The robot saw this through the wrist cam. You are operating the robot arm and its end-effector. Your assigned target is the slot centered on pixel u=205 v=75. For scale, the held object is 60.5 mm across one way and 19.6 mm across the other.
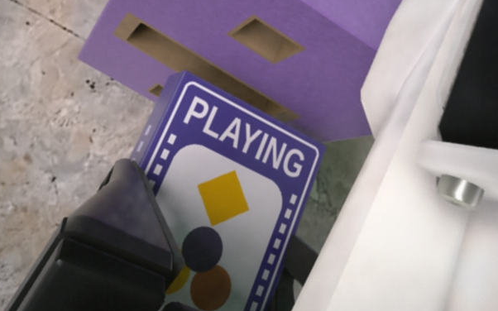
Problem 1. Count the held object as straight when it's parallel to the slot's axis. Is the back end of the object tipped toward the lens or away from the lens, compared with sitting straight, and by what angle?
Away from the lens, 7°
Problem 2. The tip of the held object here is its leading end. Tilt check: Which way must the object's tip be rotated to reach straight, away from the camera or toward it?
The tip must be rotated 7° away from the camera.
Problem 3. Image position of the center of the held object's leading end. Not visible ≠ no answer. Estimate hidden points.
(247, 110)
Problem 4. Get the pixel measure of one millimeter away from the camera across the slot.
1.0
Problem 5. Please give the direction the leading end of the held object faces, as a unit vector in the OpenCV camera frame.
[0.40, -0.87, 0.30]
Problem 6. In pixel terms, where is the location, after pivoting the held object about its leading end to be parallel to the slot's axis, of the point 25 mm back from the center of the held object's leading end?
(221, 173)
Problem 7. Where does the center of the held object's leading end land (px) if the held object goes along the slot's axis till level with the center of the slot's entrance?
(253, 95)
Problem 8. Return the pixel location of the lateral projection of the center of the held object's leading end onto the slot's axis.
(199, 88)
